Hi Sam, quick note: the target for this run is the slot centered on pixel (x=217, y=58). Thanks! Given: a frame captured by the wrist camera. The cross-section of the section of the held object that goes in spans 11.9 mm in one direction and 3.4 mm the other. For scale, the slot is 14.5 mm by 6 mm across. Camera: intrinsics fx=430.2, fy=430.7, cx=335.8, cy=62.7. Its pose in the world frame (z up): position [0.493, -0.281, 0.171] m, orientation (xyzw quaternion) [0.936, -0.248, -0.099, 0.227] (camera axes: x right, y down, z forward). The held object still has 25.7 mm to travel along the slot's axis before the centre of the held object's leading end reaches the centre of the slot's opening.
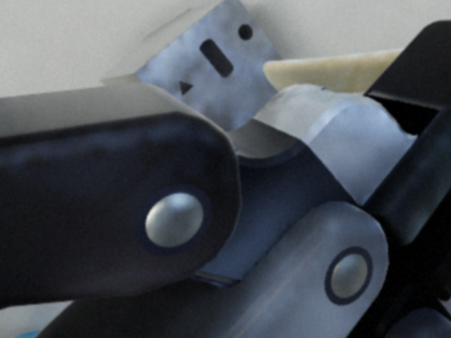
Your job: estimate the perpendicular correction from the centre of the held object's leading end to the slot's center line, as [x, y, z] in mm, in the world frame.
[0.9, 9.6, -1.3]
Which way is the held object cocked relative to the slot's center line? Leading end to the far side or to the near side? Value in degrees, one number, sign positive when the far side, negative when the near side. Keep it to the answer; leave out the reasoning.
+1
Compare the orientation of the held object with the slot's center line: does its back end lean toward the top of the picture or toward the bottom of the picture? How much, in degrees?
down, 1°
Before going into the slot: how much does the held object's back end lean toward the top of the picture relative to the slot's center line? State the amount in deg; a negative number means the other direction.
-1
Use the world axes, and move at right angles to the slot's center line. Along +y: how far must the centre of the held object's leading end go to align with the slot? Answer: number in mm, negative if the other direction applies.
+9.6
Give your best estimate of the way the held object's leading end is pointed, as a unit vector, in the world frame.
[-0.81, 0.01, -0.59]
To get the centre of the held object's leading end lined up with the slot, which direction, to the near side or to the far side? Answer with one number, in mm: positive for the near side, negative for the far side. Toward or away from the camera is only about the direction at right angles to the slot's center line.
+3.8
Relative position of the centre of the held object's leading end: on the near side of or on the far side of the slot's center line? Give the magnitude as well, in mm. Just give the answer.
far side, 3.8 mm
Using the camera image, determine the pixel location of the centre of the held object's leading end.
(271, 78)
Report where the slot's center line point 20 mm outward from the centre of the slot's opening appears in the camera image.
(246, 52)
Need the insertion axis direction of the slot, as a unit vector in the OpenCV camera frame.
[-0.67, 0.08, 0.74]
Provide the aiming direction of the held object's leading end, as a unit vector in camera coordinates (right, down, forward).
[-0.66, 0.05, 0.75]
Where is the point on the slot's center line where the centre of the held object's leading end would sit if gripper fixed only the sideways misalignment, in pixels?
(256, 51)
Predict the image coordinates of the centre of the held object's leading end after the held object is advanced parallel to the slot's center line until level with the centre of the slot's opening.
(230, 82)
